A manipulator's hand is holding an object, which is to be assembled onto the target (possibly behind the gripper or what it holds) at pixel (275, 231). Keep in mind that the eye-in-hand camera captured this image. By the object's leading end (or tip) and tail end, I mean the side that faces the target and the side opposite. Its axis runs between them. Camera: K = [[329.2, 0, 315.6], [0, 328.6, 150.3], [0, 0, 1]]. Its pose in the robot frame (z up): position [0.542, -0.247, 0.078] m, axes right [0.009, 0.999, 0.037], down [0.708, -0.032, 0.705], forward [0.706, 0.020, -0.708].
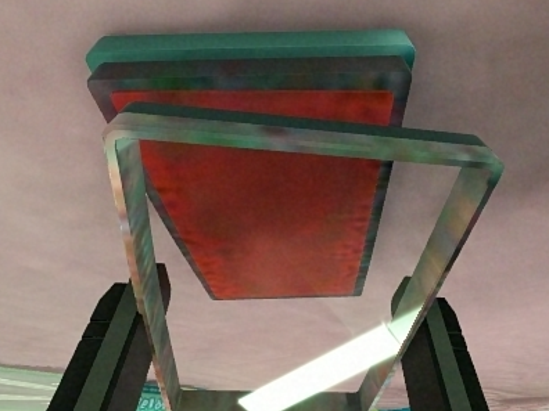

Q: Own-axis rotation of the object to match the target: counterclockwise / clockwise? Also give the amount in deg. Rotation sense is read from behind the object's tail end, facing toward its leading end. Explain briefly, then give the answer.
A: Across its leading end, its midline runs from (153, 298) to (404, 306)
Matched to the target, that would run from (157, 309) to (408, 296)
So it's rolled about 8° clockwise
So: 8 degrees counterclockwise
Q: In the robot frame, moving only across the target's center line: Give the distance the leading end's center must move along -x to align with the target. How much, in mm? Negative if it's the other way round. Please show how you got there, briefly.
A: Move right ≈ -4.2 mm, along [0.11, 0.99, 0.00]
Move to the far side ≈ -6.0 mm, along [0.99, -0.11, 0.00]
x: -4.2 × 0.11 + -6.0 × 0.99 = -6.4 mm
So: 6.4
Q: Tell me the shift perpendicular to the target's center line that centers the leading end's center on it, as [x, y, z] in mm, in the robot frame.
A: [-6.4, -3.6, 0.0]
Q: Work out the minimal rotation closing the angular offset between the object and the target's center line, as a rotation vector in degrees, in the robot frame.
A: [1, 12, 0]
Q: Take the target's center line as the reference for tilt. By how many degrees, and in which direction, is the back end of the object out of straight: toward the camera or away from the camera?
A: 12°, toward the camera
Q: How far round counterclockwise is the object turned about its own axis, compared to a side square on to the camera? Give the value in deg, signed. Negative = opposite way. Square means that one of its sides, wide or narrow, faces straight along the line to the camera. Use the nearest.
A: -4
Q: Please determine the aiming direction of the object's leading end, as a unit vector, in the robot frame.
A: [0.21, -0.02, -0.98]
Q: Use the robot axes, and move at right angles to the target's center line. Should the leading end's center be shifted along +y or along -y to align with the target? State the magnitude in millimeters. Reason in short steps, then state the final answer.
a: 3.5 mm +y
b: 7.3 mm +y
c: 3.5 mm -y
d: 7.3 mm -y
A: Move right ≈ -4.2 mm, along [0.11, 0.99, 0.00]
Move to the far side ≈ -6.0 mm, along [0.99, -0.11, 0.00]
y: -4.2 × 0.99 + -6.0 × -0.11 = -3.5 mm
So: c
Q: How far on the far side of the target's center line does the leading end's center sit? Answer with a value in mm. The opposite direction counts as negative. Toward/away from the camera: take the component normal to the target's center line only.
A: 6.0
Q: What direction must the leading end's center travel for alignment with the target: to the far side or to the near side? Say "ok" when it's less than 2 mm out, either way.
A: near side
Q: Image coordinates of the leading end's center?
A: (285, 302)
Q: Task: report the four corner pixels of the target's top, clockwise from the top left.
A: (77, 77), (422, 74), (360, 298), (208, 303)
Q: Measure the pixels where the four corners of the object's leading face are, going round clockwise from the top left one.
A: (113, 98), (487, 136), (362, 394), (173, 394)
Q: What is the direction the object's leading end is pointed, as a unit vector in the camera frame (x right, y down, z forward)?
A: [-0.06, -0.54, 0.84]
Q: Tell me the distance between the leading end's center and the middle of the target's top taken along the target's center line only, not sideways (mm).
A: 21.3
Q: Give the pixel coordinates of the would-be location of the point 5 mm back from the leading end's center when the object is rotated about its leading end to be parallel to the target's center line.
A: (284, 320)
